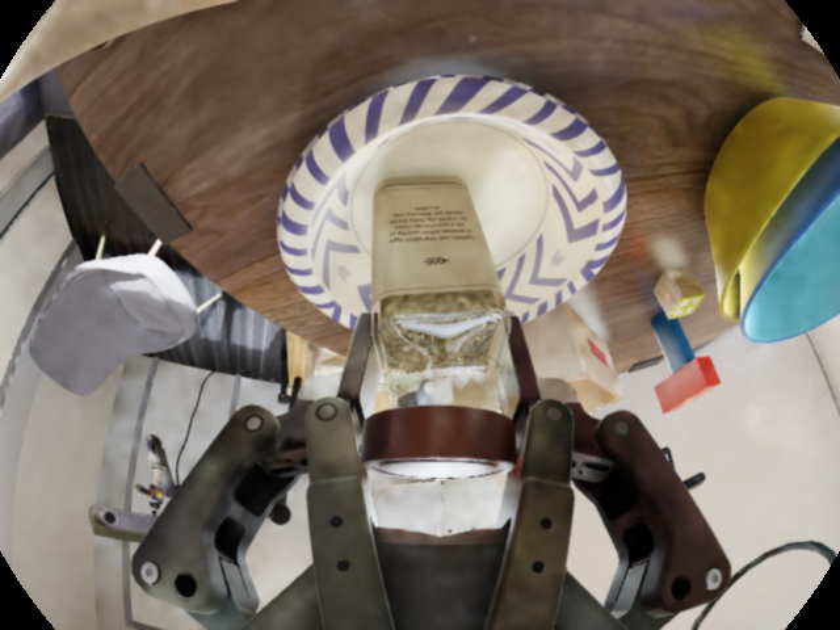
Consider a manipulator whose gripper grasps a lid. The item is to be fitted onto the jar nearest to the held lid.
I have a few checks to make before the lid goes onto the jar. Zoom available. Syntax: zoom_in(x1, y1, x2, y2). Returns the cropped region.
zoom_in(340, 310, 640, 610)
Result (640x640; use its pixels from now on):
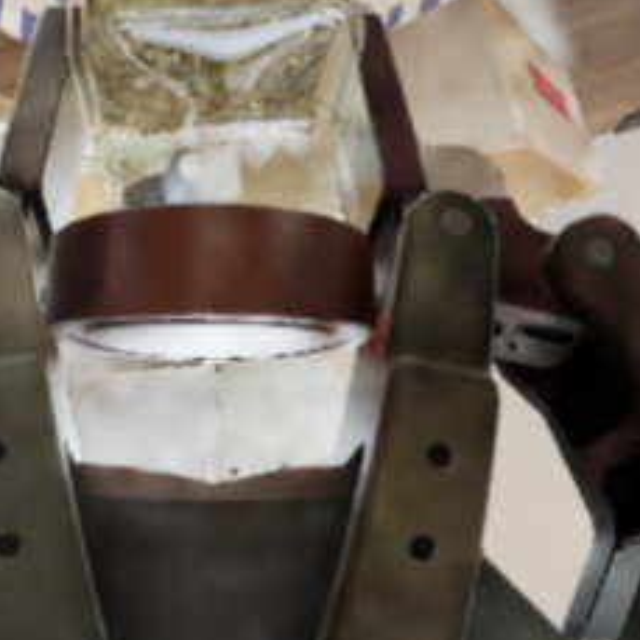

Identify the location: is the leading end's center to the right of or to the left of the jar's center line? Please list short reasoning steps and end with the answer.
Leading end at (210, 254), jar at (233, 237)
Gap along the axis ≈ 3.7 mm
Pushed straight on, it lands at (207, 228)
Its miss has a component of 24.8 px to the left
Scale that way ≈ 7.19 px/mm
Offset = 24.8 / 7.19 = 3.4 mm
Final answer: Left

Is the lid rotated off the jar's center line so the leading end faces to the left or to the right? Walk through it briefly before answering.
Leading end at (210, 254)
10 mm back along its center line: (209, 326)
If it were straight, that would be at (218, 326)
The difference has a component of 9.6 px to the left
At about 7.78 px/mm, that's 9.6 / 7.78 = 1.2 mm
Its back end leans asin(1.2 / 10) = 7° that way, so its leading end points to the right
Final answer: Right

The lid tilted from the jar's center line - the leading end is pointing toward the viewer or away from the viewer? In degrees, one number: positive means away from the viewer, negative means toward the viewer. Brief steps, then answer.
If it were straight, the lid would be seen about 75° from end-on
It's seen about 75° from end-on
Its back end leans 75 - 75 = 0°
Final answer: 0

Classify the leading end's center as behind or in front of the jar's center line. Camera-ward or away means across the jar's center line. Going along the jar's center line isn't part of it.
In front

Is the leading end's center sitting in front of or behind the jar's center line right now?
In front

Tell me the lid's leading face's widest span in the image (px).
321

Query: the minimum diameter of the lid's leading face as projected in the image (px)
87

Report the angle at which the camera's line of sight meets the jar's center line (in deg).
74

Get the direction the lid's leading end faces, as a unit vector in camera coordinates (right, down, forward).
[0.04, -0.82, 0.57]

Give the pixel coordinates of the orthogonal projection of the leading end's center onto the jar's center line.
(236, 261)
